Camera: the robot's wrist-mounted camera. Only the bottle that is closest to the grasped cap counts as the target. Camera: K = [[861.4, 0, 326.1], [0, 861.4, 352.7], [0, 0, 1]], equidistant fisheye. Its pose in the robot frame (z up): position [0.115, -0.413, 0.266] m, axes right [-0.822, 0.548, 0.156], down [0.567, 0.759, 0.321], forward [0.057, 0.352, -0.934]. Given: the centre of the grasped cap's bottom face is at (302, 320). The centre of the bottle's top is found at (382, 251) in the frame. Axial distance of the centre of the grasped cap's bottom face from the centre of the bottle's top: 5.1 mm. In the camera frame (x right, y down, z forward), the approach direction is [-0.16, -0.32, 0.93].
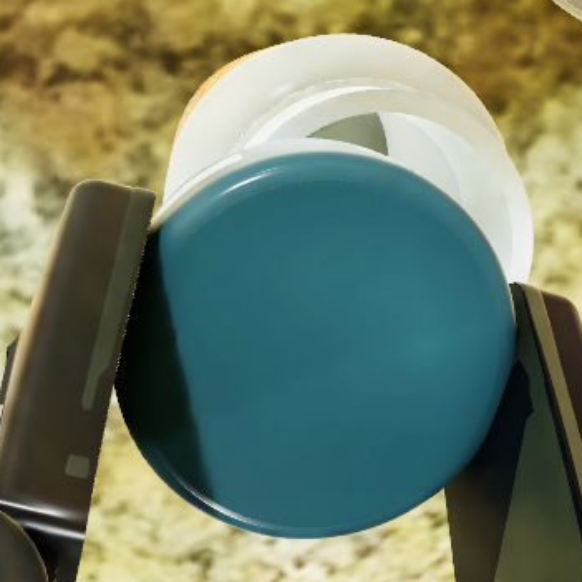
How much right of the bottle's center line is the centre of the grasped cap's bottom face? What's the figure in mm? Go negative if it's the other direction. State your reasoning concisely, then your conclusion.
Leading end at (302, 320), bottle at (382, 251)
Gap along the axis ≈ 5.1 mm
Pushed straight on, it lands at (296, 307)
Its miss has a component of 86.1 px left
Scale that way ≈ 8.82 px/mm
Offset = 86.1 / 8.82 = 9.8 mm
Final answer: -9.8
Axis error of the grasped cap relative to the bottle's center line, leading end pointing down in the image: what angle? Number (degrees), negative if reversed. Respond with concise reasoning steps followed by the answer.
Leading end at (302, 320)
10 mm back along its center line: (316, 351)
If it were straight, that would be at (316, 350)
The difference has a component of 1.4 px down in the image
At about 9.92 px/mm, that's 1.4 / 9.92 = 0.1 mm
Its back end leans asin(0.1 / 10) = 1° that way, so its leading end points up in the image
Final answer: -1
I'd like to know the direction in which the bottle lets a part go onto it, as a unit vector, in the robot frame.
[0.00, 0.00, -1.00]
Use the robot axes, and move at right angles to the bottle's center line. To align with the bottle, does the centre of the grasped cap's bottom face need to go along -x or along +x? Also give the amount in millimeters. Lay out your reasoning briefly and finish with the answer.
Move right ≈ 9.8 mm, along [-0.83, 0.55, 0.00]
Move down in the image ≈ -6.1 mm, along [0.55, 0.83, 0.00]
x: 9.8 × -0.83 + -6.1 × 0.55 = -11.5 mm
Final answer: 11.5 mm -x
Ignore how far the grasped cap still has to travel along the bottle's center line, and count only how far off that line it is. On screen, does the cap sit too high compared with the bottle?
No
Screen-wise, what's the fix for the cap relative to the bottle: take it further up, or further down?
Take it further up on the screen.
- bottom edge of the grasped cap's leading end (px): (304, 481)
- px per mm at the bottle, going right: 8.7
